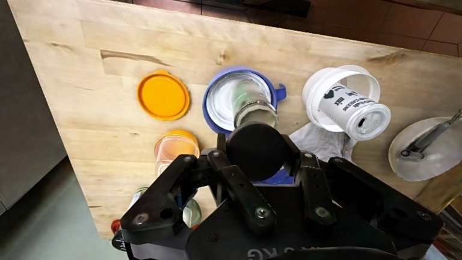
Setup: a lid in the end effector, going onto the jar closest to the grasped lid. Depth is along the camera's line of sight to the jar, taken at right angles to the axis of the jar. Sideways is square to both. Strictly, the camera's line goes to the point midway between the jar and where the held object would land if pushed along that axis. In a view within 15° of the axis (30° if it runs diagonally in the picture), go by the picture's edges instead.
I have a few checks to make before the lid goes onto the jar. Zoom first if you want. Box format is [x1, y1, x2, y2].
[170, 70, 290, 190]
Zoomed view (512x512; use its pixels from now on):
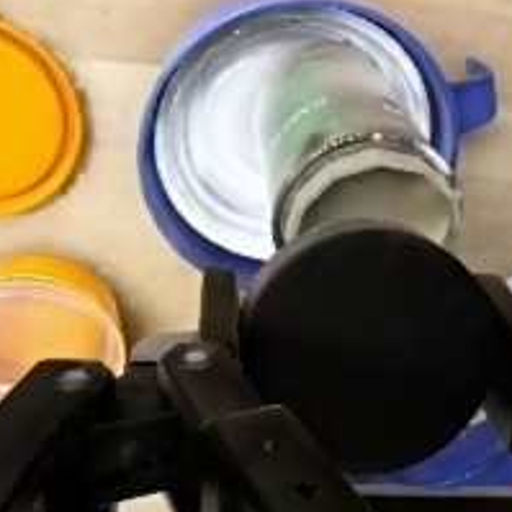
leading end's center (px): (357, 337)
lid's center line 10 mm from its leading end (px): (367, 352)
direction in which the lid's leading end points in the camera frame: [-0.06, -0.19, 0.98]
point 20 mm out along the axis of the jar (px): (394, 286)
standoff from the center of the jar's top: 3.6 cm
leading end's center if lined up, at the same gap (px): (413, 329)
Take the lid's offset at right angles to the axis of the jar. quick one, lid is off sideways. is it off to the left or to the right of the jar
to the left
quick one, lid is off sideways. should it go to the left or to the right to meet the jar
to the right
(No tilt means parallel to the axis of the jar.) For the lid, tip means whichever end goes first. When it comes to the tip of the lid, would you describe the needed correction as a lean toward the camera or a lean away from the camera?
Toward
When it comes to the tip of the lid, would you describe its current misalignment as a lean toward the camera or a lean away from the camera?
Away
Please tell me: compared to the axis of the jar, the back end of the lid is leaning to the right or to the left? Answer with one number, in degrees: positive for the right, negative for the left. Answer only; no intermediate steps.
6.1
